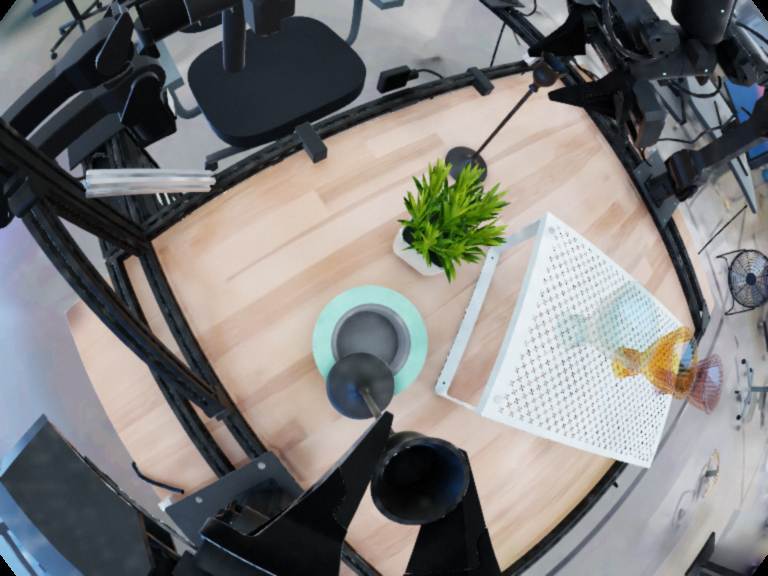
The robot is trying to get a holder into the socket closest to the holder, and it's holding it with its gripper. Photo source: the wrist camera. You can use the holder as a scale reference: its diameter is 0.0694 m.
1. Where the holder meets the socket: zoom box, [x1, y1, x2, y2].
[190, 260, 480, 550]
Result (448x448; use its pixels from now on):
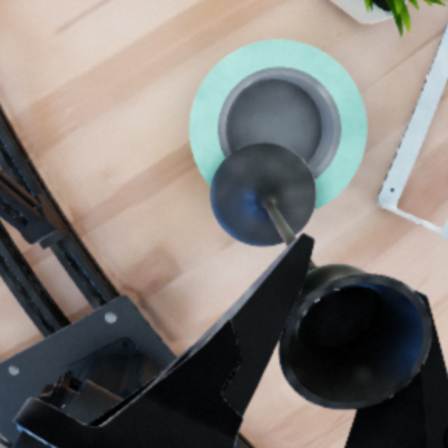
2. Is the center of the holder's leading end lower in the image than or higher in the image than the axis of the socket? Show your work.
Leading end at (263, 194), socket at (280, 129)
Gap along the axis ≈ 2.8 mm
Pushed straight in, it lands at (262, 194)
Its miss has a component of 65.0 px down in the image
Scale that way ≈ 1.5 px/mm
Offset = 65.0 / 1.5 = 43.3 mm
Answer: Lower
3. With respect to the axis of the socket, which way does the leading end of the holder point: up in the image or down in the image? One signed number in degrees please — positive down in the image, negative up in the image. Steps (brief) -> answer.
Leading end at (263, 194)
50 mm back along its center line: (270, 207)
If it were straight, that would be at (273, 208)
The difference has a component of 0.4 px up in the image
At about 1.74 px/mm, that's 0.4 / 1.74 = 0.2 mm
Its tail end leans asin(0.2 / 50) = 0° that way
Answer: 0
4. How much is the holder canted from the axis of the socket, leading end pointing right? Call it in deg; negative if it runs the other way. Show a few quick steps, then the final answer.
Leading end at (263, 194)
50 mm back along its center line: (270, 207)
If it were straight, that would be at (273, 208)
The difference has a component of 2.5 px left
At about 1.79 px/mm, that's 2.5 / 1.79 = 1.4 mm
Its tail end leans asin(1.4 / 50) = 2° that way, so its leading end points right
Answer: +2
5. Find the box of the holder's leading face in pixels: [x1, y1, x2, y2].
[210, 142, 315, 245]
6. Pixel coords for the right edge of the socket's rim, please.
(333, 128)
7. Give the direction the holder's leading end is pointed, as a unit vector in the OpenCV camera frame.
[-0.16, 0.16, 0.98]
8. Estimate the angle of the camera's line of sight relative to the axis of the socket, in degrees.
9
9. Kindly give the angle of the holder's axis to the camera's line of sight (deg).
10
